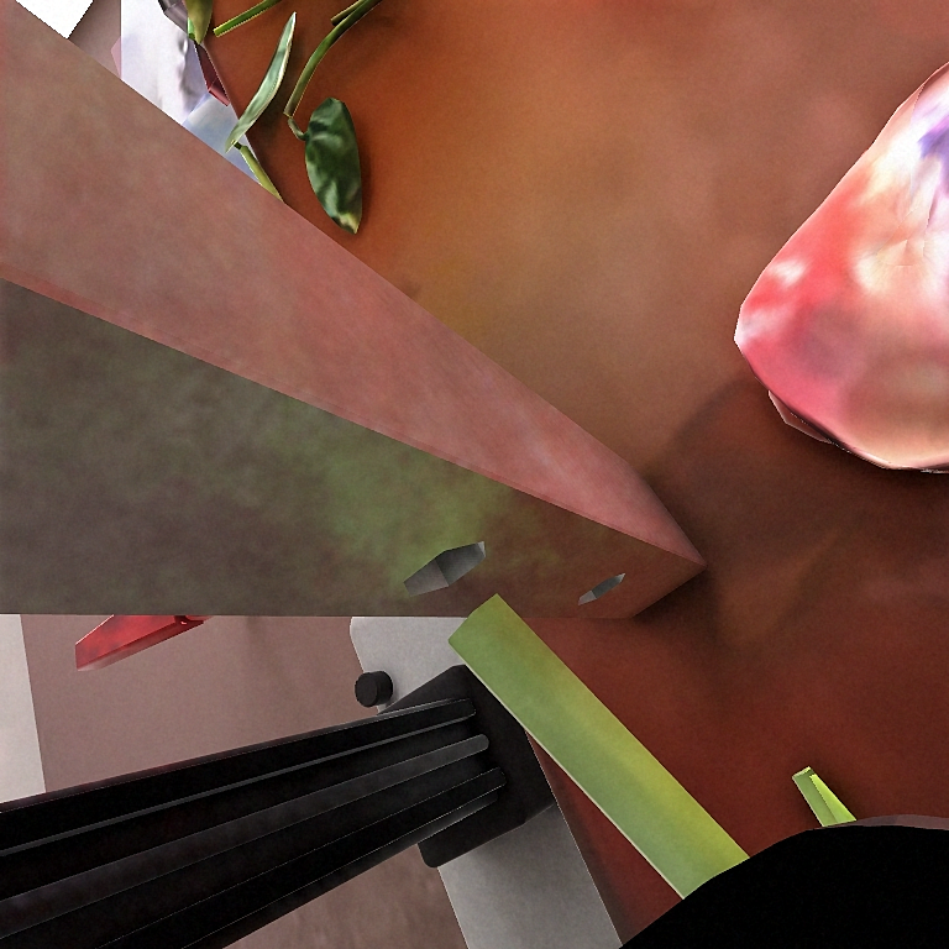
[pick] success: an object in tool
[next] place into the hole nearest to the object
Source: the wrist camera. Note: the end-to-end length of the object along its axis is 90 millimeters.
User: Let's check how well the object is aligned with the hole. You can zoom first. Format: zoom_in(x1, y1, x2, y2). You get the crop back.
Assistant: zoom_in(230, 450, 700, 920)
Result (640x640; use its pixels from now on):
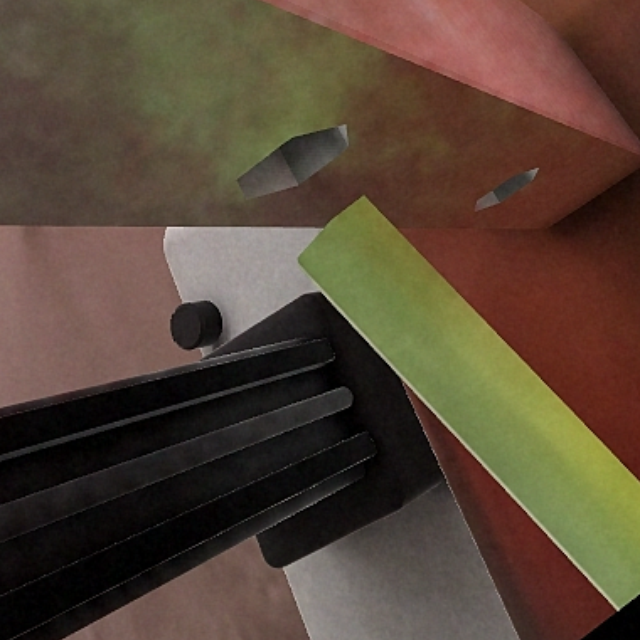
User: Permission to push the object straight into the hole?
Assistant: Not yet. Swing the object's tail end 14.2° left and 6.3° towards the camera, pivoting on its leading end. Then push it straight in.
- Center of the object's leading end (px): (330, 230)
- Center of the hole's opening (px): (295, 163)
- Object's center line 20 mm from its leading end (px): (519, 440)
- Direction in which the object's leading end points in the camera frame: [-0.67, -0.68, 0.29]
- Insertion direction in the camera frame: [-0.46, -0.78, 0.43]
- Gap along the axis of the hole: 6.1 mm
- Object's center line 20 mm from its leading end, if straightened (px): (465, 487)
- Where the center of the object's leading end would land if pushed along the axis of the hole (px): (295, 164)
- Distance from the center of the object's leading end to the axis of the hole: 0.3 mm
